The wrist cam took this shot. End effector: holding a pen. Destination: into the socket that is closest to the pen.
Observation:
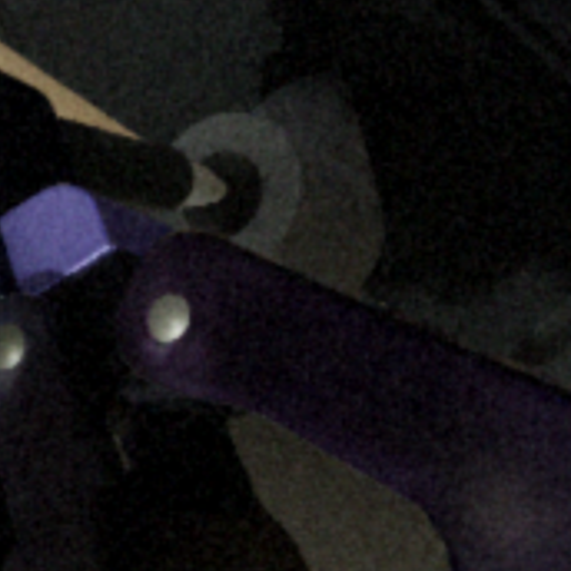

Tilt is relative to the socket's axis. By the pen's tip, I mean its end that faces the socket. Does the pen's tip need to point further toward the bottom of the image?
Yes
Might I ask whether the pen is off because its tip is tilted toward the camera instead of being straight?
No
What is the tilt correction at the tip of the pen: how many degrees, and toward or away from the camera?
4° toward the camera
